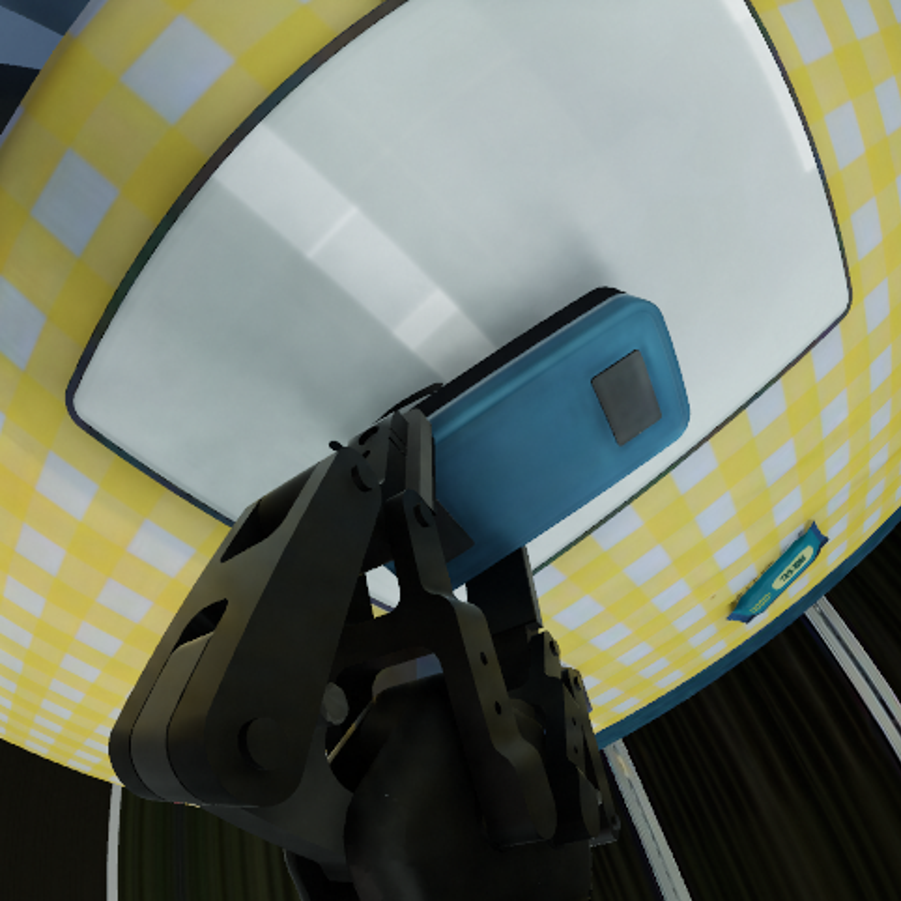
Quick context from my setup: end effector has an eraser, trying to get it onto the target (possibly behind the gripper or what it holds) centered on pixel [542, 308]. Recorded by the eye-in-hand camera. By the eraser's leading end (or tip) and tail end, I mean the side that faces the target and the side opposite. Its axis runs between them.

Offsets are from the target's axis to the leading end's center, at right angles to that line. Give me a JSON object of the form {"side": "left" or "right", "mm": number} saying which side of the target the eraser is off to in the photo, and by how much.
{"side": "left", "mm": 19.1}
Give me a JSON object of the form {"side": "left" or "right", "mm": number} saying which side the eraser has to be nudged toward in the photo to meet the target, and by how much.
{"side": "right", "mm": 19.1}
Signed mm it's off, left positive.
19.1 mm
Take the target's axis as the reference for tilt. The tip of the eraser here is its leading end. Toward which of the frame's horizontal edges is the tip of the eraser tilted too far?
Toward the bottom edge
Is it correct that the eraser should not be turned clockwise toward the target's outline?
Yes
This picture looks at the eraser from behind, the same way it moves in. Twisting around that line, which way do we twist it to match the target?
Counterclockwise.
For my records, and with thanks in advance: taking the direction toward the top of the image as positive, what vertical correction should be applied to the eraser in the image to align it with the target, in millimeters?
+34.0 mm
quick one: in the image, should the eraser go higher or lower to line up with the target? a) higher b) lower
a
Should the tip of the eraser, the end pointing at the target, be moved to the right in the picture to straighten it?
Yes
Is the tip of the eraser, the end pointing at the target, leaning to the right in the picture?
No
